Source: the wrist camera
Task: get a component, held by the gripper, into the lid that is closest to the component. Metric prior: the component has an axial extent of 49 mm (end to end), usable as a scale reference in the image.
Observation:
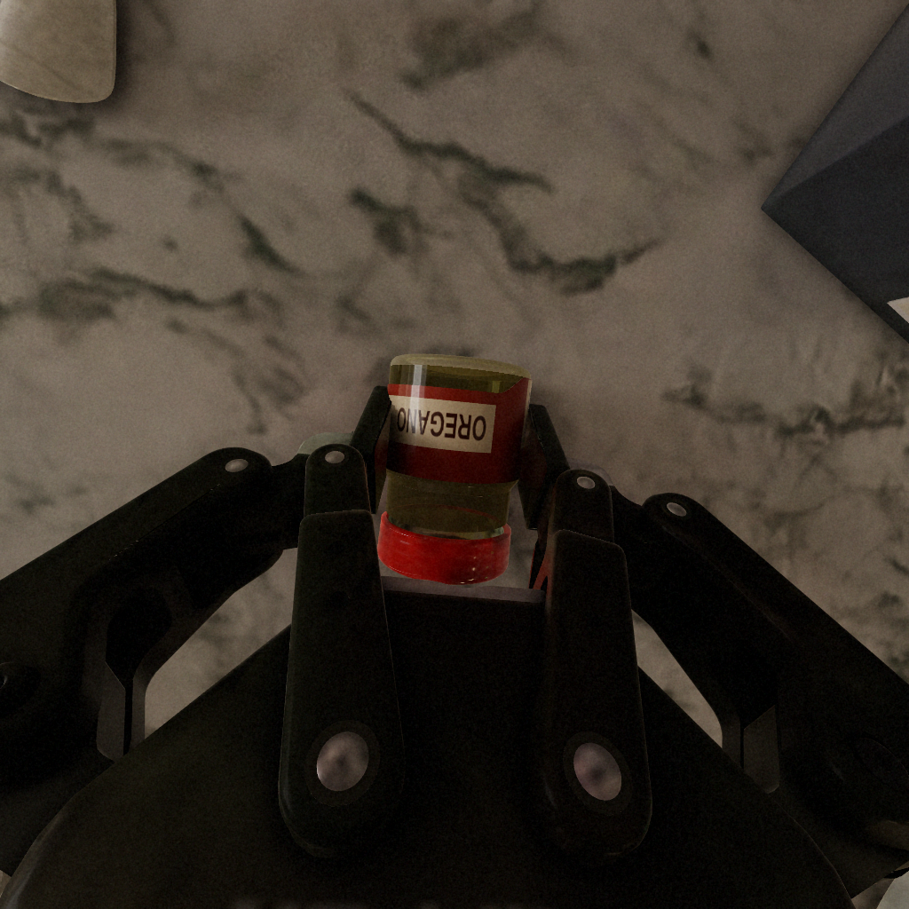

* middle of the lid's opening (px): (446,519)
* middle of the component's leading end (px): (446,512)
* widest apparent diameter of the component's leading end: 122 px
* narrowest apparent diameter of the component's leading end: 35 px
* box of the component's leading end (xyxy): [385, 496, 507, 533]
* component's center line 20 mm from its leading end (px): (452,452)
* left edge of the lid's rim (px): (386,513)
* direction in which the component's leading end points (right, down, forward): [-0.09, 0.99, 0.13]
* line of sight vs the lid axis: 74 degrees
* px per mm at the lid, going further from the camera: 0.8
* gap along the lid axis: 3.1 mm
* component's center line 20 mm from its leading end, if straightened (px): (453,452)
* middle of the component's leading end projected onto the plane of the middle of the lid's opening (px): (445,521)
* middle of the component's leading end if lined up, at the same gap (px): (447,510)

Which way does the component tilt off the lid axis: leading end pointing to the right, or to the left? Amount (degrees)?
1 degree right

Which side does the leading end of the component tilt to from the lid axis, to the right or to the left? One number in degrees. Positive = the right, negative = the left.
1

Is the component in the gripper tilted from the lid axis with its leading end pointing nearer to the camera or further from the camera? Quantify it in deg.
1 degree further
